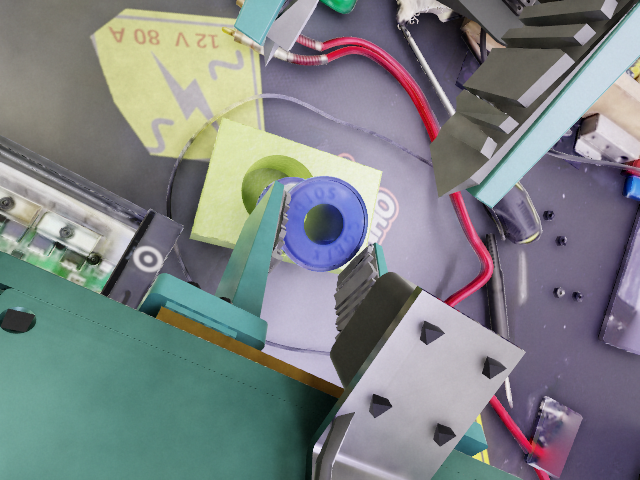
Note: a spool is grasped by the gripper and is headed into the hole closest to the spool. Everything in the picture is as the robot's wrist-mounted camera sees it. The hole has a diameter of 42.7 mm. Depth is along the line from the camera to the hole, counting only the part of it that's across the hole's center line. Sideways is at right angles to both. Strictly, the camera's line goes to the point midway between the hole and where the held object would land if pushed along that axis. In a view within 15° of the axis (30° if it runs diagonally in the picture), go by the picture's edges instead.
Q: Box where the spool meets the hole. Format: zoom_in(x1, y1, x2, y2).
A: zoom_in(160, 130, 390, 360)
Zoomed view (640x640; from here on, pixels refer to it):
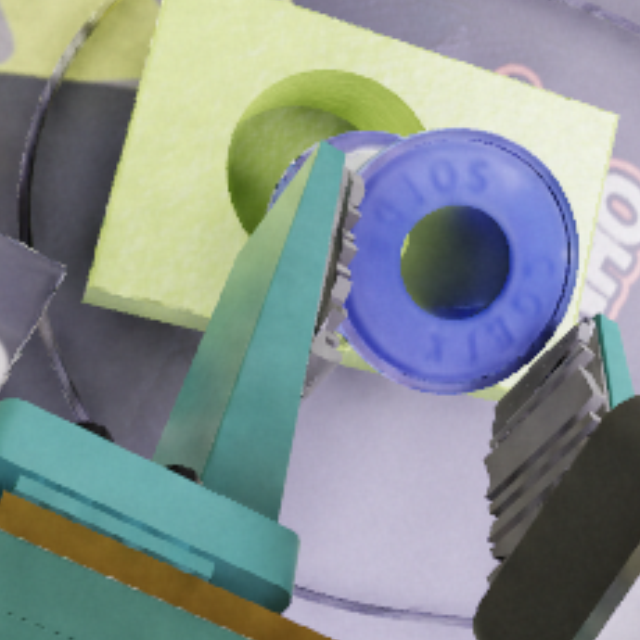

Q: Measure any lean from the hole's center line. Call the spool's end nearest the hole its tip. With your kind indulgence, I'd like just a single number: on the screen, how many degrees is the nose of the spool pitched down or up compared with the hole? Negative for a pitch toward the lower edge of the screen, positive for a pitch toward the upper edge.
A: +10°

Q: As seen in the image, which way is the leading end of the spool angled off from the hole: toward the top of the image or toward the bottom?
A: top

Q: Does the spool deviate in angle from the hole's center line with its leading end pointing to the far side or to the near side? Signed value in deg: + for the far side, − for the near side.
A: 7

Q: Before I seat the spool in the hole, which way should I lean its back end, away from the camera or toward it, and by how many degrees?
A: Away from the camera, by 7 degrees.

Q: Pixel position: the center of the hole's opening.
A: (335, 174)

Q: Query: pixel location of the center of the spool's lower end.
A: (367, 233)

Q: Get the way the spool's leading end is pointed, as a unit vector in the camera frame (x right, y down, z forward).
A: [-0.31, -0.15, 0.94]

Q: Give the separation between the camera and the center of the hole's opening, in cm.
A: 22.7 cm

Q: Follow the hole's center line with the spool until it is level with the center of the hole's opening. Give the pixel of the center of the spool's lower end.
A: (355, 238)

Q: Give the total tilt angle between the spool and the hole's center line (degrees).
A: 12 degrees
